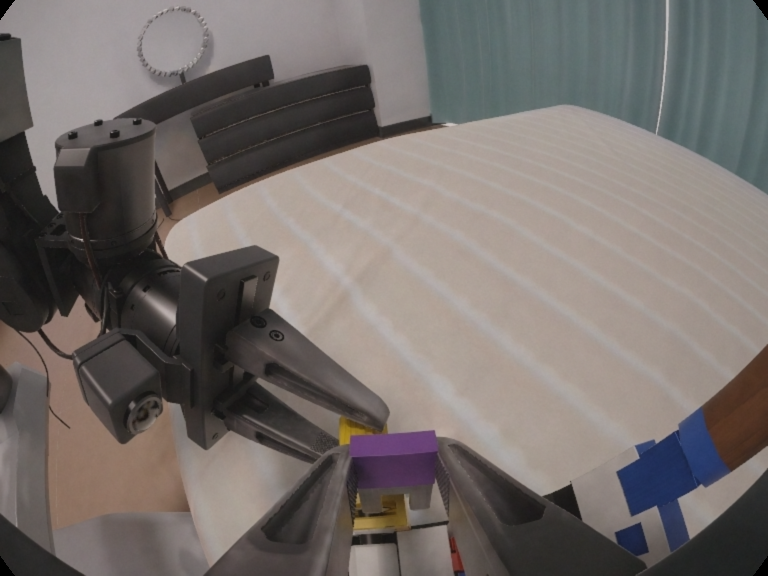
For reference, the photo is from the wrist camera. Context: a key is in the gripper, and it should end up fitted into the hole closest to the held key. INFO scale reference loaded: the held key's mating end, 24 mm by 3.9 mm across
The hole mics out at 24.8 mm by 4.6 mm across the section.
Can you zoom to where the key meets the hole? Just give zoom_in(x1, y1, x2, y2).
zoom_in(300, 336, 540, 576)
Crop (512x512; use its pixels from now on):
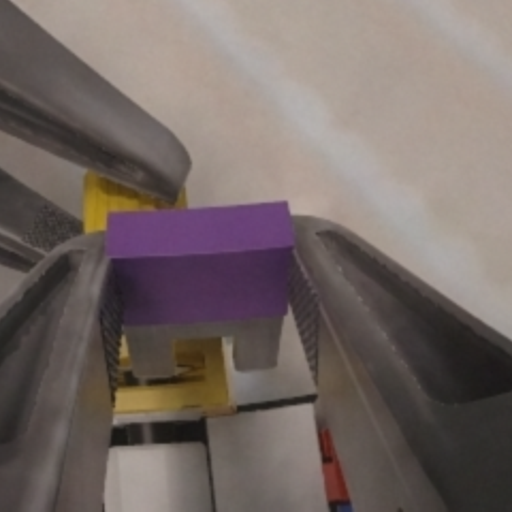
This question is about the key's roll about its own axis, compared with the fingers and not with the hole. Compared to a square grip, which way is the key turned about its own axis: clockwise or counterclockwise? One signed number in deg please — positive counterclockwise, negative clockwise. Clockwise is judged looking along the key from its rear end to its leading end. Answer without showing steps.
-0.4
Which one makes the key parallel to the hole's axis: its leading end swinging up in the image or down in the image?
up
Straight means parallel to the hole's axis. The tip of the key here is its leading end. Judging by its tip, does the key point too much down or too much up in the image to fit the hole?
down
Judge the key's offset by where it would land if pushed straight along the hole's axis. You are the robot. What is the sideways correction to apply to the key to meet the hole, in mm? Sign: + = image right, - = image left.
-13 mm
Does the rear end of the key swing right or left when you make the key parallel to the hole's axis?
left
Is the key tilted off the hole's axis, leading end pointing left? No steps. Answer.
yes
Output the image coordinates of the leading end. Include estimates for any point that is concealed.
(204, 371)
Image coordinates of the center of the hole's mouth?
(134, 373)
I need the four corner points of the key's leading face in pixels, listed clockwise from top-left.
(139, 368), (269, 359), (271, 372), (139, 381)
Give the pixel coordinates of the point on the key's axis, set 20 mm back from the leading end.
(202, 316)
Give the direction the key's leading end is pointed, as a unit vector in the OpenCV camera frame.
[0.04, 0.91, 0.41]
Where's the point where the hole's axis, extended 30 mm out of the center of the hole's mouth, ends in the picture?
(96, 346)
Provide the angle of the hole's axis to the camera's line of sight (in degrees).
12.8
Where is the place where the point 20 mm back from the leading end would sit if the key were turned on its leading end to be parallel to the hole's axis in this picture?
(192, 354)
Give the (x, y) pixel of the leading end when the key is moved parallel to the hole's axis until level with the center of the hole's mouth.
(206, 373)
